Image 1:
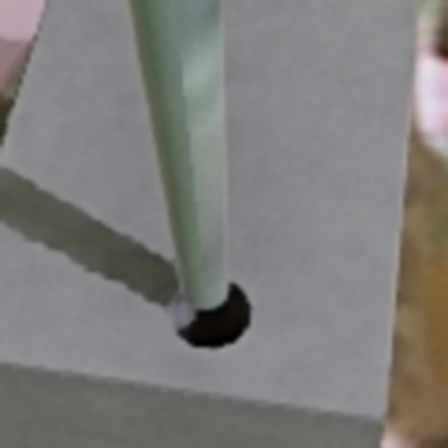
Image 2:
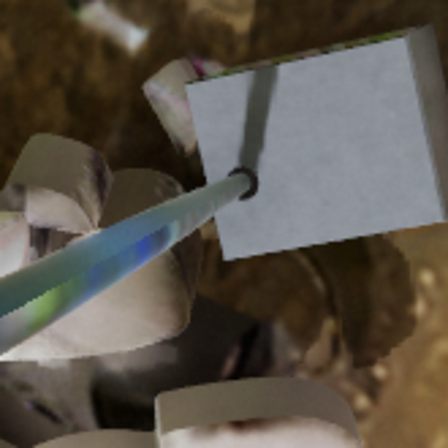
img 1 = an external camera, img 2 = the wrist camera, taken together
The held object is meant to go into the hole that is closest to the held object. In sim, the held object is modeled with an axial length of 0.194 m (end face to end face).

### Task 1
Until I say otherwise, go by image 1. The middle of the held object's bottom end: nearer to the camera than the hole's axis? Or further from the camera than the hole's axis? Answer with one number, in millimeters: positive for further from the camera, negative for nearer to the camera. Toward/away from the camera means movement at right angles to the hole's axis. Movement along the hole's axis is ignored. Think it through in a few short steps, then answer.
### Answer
Image 1: leading end at (204, 288), hole at (209, 311)
Image 2: leading end at (241, 182), hole at (242, 183)
Let g be the gap along the axis, d the offset away from image 1's camera, and s the offset to the right in image 1
s ≈ -0.3 mm
In image 1 it looks 1.7 mm out along the axis: 0.5 g + 0.87 d = 1.7
In image 2 it looks 0.1 mm out along the axis: 0.27 g - 0.95 d + 0.18 s = 0.1
Solving: g = 2.5 mm, d = 0.5 mm
So: 0.5
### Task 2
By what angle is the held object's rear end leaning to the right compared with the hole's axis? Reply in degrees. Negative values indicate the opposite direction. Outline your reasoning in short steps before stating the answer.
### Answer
Leading end at (204, 288)
20 mm back along its center line: (189, 118)
If it were straight, that would be at (195, 120)
The difference has a component of 5.4 px to the left
At about 16.2 px/mm, that's 5.4 / 16.2 = 0.3 mm
Its rear end leans asin(0.3 / 20) = 1° that way, so its leading end points to the right
So: -1
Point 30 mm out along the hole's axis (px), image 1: (195, 45)
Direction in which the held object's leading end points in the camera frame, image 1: [0.09, 0.66, 0.75]
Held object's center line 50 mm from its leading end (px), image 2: (164, 229)
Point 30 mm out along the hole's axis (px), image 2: (200, 212)
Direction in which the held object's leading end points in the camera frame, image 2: [0.27, -0.13, 0.95]
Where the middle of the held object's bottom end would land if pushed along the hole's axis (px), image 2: (244, 180)
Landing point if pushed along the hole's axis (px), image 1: (205, 305)
